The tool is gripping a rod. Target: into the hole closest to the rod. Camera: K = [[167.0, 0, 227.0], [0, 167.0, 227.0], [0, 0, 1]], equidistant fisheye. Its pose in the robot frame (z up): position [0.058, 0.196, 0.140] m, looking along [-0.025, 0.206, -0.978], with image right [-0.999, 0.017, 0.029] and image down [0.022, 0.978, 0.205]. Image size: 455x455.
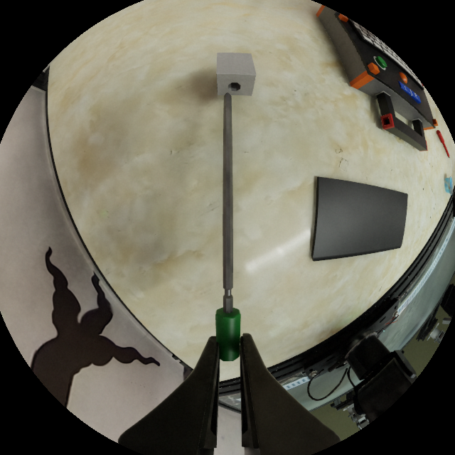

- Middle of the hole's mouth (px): (234, 86)
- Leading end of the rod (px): (227, 93)
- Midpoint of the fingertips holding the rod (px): (228, 343)
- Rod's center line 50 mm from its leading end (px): (227, 154)
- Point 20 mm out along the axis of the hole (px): (235, 105)
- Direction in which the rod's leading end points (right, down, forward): [0.00, -1.00, 0.05]
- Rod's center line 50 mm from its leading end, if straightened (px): (229, 154)
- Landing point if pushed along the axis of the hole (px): (227, 88)
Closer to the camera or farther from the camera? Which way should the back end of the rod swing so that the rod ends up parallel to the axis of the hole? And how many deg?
Farther, 1 degree
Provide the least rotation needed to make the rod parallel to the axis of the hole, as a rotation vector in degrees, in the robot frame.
[-1, 0, 1]
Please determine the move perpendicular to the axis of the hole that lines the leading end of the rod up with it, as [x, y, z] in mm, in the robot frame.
[-4.7, -0.4, 1.6]
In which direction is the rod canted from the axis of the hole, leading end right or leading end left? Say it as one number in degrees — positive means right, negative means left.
1
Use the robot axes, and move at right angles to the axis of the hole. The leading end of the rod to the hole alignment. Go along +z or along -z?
+z
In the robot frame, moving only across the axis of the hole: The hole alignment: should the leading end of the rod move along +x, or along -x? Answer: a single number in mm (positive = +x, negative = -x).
-4.7
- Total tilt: 1 degree
